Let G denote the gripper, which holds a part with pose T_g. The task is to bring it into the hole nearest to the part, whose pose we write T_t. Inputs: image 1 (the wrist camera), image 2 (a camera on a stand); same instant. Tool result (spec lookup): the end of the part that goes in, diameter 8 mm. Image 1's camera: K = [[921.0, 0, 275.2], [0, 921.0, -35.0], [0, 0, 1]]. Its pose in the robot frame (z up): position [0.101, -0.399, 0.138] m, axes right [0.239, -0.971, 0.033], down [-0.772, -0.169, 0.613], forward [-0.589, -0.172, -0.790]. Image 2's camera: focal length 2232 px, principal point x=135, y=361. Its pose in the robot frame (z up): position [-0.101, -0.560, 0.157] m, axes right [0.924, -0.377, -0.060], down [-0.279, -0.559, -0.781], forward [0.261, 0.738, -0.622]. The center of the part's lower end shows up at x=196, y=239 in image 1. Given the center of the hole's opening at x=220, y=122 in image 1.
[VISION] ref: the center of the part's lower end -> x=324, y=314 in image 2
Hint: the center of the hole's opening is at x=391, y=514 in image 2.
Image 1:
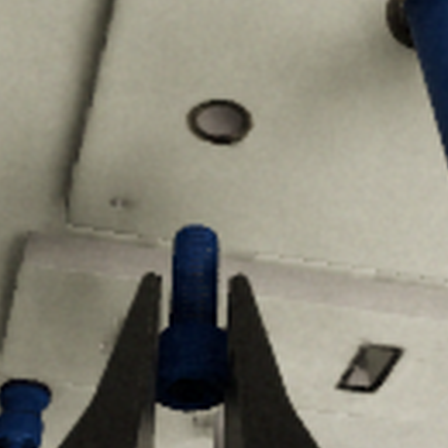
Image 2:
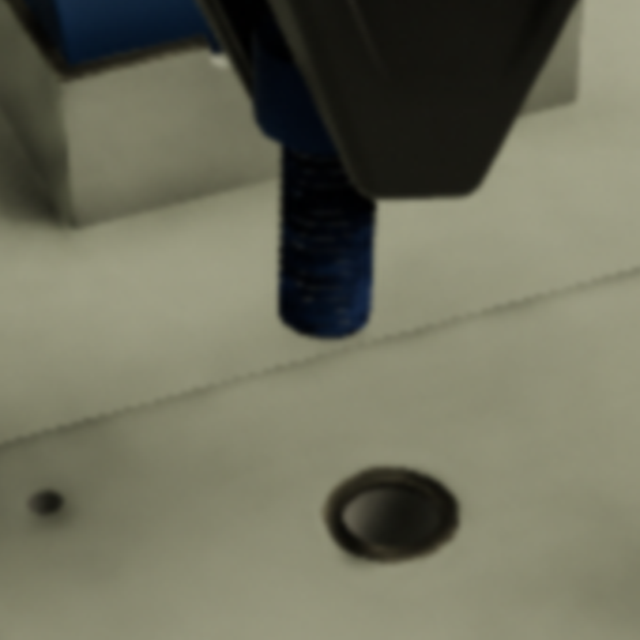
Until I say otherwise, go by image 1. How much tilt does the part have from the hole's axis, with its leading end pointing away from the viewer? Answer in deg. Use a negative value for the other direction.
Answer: 2
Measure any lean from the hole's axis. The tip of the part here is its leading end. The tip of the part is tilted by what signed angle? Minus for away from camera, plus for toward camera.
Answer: -2°
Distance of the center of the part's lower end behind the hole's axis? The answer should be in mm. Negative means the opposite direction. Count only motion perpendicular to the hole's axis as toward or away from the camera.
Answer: 5
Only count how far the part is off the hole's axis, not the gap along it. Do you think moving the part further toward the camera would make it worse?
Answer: No
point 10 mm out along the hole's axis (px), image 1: x=219, y=163
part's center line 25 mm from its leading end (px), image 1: x=191, y=373
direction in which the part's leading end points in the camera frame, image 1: [-0.04, -0.58, 0.81]
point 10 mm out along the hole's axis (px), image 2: x=392, y=431
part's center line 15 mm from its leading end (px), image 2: x=329, y=168
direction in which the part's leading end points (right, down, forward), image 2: [0.03, 0.79, 0.61]
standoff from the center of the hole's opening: 23 mm
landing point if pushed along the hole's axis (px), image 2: x=326, y=512
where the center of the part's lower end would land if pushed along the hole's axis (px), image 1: x=200, y=138
